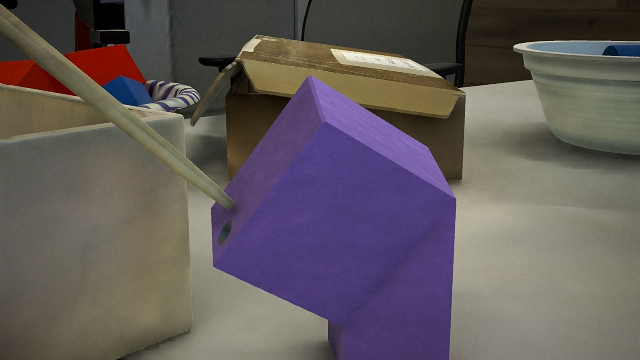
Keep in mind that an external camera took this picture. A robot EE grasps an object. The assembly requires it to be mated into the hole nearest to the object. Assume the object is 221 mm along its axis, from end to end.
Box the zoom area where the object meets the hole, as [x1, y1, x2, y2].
[140, 130, 280, 270]
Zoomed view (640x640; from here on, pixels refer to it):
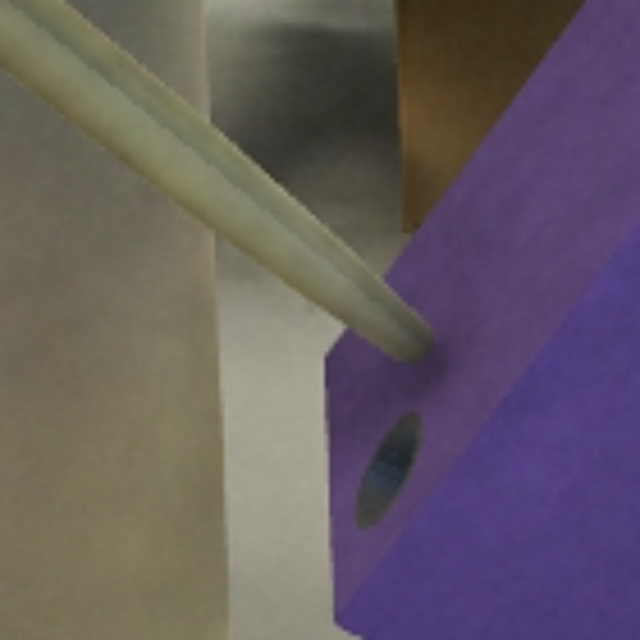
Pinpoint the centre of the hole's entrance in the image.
(388, 470)
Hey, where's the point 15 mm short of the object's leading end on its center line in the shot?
(200, 170)
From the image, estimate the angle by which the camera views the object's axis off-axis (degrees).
71
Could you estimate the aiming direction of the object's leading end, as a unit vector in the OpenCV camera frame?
[0.69, 0.61, 0.39]
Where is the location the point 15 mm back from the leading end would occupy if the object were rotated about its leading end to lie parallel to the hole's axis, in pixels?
(166, 220)
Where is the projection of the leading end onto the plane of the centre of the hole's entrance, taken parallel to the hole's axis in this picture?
(442, 360)
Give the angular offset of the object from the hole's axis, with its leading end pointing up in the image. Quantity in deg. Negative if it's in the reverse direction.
-11
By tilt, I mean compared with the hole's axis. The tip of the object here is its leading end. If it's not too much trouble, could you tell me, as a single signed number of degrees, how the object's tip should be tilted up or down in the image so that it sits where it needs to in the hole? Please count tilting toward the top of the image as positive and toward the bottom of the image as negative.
+11°
